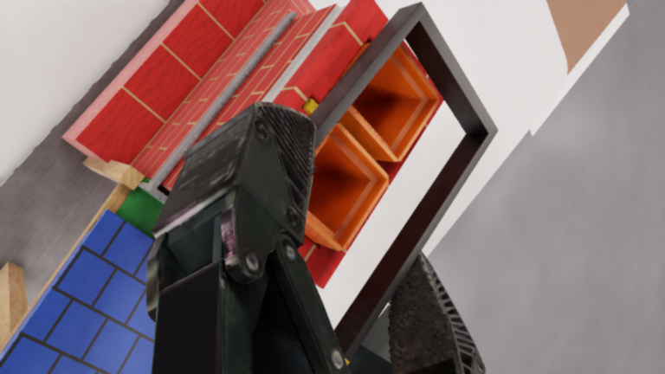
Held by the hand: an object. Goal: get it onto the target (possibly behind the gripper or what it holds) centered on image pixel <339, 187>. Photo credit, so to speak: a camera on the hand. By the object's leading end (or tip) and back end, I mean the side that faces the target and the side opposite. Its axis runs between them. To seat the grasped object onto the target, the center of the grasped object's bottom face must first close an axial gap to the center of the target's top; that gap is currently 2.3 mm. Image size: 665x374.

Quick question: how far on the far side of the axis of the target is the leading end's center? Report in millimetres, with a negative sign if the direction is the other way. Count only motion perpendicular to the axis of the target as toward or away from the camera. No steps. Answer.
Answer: 5

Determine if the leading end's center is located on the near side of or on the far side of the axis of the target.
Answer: Far side

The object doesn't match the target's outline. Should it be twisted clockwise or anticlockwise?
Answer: anticlockwise

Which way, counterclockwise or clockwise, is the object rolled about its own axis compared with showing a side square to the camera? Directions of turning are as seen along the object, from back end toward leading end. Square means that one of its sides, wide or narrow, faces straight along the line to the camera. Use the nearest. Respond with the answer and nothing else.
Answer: Clockwise

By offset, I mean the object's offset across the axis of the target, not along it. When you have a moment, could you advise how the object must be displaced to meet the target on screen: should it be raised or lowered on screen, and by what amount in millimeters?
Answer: Raised, 3 mm

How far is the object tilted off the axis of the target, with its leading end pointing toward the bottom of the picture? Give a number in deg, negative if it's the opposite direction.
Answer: 1

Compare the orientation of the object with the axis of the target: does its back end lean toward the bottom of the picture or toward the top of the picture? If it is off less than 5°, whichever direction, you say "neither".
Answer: neither
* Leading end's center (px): (349, 197)
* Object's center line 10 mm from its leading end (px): (364, 200)
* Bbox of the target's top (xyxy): [276, 116, 393, 256]
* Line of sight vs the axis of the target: 36°
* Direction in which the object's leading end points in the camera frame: [-0.57, -0.08, 0.82]
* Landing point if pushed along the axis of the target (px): (346, 196)
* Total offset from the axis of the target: 6 mm
